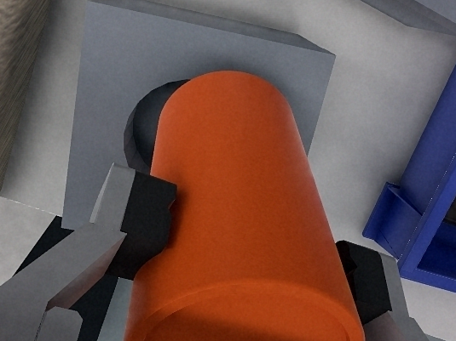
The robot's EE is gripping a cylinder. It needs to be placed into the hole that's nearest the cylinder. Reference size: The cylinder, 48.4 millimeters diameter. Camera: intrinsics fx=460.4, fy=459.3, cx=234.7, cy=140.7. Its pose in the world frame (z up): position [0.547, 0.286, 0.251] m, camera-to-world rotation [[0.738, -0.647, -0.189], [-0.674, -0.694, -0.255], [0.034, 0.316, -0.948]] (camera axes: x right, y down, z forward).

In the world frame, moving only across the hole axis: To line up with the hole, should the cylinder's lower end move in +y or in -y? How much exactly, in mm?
2 mm +y
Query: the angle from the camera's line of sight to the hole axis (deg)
19
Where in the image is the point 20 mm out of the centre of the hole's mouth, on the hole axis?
(188, 164)
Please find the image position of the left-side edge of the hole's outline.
(123, 141)
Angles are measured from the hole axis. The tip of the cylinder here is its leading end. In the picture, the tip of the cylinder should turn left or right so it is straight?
right
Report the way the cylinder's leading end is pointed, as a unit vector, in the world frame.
[0.15, 0.20, -0.97]
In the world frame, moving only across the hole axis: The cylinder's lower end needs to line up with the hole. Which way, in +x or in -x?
-x
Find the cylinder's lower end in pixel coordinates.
(226, 132)
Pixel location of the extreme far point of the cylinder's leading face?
(220, 185)
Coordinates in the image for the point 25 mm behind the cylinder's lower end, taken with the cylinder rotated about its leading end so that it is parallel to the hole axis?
(228, 156)
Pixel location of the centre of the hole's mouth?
(191, 146)
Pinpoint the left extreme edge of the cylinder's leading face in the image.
(158, 129)
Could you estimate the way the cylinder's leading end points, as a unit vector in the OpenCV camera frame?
[-0.06, -0.55, 0.84]
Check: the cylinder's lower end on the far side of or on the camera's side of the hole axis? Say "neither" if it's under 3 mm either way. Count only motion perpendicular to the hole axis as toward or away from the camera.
Camera's side
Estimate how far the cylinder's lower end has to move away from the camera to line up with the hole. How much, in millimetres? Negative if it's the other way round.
11
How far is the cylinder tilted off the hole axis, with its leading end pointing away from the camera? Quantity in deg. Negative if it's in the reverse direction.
-14
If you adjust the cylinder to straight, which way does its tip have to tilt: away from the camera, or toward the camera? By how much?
Away from the camera, 14 degrees
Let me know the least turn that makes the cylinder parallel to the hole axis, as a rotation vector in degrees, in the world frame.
[-12, 9, 0]
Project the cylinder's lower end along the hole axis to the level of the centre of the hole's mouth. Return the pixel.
(226, 121)
